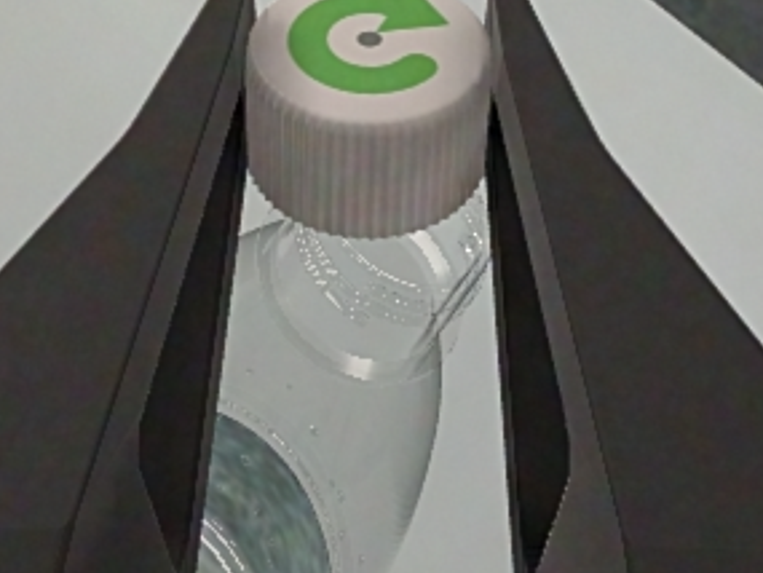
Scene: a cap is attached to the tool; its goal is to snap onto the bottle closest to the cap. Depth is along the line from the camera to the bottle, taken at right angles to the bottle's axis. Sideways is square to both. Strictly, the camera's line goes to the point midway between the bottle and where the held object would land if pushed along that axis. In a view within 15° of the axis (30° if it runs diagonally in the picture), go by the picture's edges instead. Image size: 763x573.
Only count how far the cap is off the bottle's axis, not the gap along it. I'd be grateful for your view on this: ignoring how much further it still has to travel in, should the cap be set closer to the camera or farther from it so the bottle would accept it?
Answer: farther

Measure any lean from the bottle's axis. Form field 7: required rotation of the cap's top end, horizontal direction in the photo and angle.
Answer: Right, 21°

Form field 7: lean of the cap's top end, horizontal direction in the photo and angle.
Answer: Left, 21°

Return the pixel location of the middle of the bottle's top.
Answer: (406, 203)

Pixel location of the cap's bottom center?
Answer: (366, 144)

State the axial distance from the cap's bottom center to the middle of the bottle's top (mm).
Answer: 13.3 mm

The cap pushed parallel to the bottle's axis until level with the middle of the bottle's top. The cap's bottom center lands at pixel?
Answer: (328, 209)

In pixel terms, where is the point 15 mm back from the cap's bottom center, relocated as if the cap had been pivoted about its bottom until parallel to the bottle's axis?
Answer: (413, 65)
